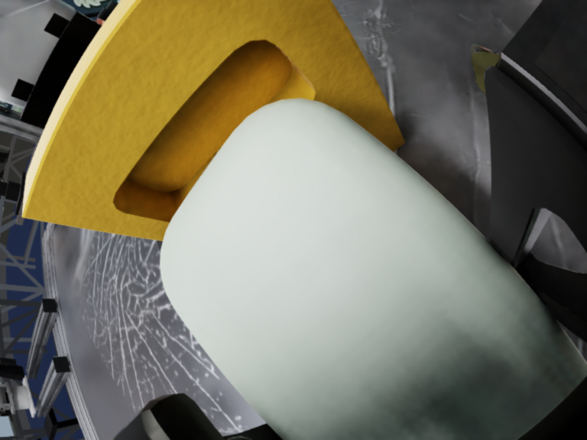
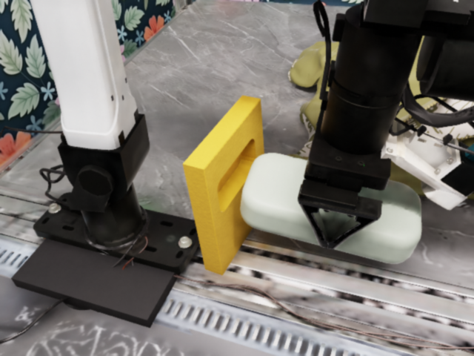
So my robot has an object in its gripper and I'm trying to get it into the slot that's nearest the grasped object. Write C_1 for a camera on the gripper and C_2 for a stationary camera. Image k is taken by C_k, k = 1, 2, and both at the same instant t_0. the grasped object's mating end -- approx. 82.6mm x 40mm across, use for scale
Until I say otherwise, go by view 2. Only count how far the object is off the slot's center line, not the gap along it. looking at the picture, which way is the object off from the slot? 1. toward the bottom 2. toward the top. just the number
1

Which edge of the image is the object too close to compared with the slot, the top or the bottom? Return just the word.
bottom

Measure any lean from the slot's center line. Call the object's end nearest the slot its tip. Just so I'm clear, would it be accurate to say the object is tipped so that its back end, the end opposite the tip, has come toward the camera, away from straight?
No

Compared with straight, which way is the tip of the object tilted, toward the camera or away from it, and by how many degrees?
Toward the camera, 15°

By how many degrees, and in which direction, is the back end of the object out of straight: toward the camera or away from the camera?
15°, away from the camera

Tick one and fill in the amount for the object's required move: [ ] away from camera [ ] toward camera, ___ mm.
Toward camera, 3.6 mm

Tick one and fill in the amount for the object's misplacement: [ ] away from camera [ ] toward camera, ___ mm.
Away from camera, 3.6 mm
